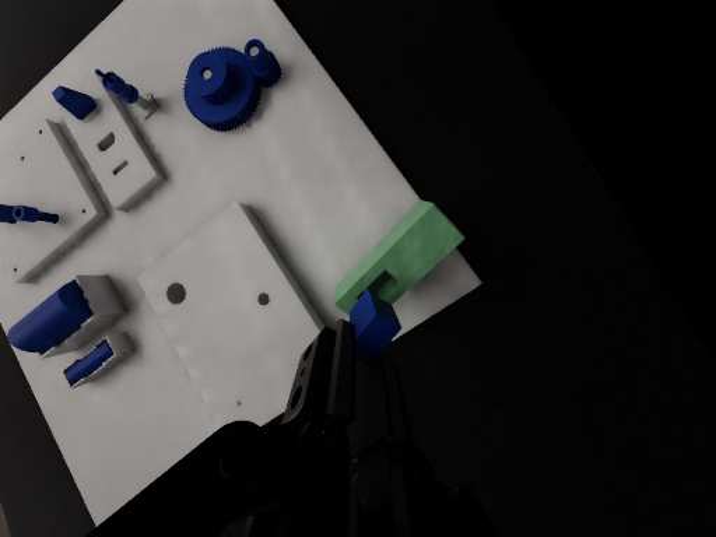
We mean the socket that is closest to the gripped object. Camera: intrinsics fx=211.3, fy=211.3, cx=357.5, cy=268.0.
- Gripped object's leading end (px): [364, 304]
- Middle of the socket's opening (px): [379, 291]
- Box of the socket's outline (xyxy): [356, 269, 402, 311]
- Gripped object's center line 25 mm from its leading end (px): [372, 339]
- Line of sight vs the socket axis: 28.3°
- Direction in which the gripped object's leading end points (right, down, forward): [-0.09, -0.38, 0.92]
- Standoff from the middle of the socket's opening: 9.8 mm
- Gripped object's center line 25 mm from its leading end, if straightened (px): [367, 338]
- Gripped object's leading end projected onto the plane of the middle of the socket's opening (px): [363, 294]
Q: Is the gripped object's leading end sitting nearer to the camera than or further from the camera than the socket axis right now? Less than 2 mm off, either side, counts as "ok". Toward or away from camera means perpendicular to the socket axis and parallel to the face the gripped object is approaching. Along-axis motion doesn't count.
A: ok
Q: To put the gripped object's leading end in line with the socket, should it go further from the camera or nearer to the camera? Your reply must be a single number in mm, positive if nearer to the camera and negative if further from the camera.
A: +0.4
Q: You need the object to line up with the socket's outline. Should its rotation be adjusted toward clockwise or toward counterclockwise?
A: It should be adjusted toward clockwise.
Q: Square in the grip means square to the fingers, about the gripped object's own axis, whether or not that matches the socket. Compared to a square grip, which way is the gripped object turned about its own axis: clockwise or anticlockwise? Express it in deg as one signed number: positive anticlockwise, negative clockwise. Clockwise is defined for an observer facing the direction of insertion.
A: +1.4
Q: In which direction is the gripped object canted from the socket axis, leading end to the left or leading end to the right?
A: Left
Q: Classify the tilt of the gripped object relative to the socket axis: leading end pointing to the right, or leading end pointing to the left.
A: Left
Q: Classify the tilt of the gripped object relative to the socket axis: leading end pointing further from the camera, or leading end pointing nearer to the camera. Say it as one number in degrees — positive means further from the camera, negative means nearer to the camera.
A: -2.1
